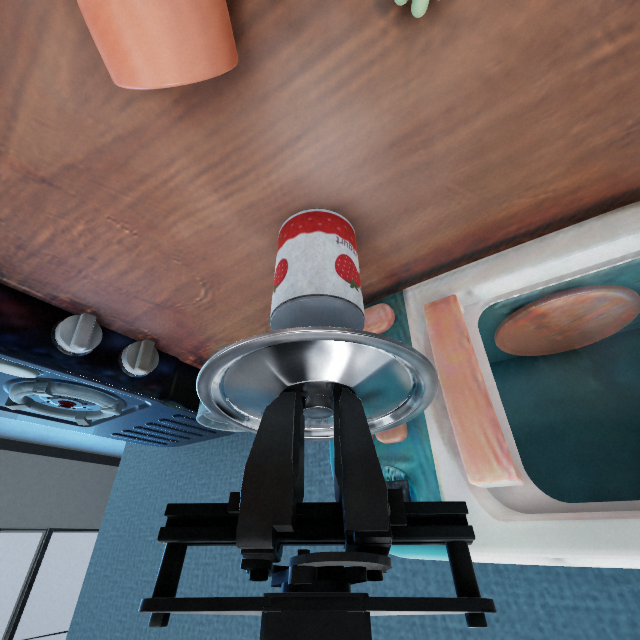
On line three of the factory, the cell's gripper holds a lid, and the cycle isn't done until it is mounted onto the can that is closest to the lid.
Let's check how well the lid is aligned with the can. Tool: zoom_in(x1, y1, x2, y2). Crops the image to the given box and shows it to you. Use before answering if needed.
zoom_in(250, 250, 540, 540)
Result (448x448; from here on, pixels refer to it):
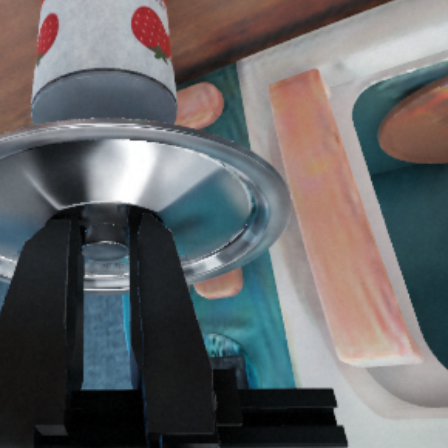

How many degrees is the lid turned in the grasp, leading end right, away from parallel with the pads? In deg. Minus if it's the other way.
-1

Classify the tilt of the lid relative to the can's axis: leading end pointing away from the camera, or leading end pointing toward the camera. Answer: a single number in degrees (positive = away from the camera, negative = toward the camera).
6

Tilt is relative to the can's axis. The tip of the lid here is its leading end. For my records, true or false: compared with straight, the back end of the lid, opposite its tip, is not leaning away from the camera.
True

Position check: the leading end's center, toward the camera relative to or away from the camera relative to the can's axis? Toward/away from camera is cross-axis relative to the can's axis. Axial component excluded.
Away
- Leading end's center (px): (105, 219)
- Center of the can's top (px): (104, 119)
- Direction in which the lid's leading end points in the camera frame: [-0.01, -0.77, 0.63]
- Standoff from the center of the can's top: 30.5 mm
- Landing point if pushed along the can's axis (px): (104, 126)
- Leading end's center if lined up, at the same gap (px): (105, 214)
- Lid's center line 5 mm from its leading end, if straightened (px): (105, 237)
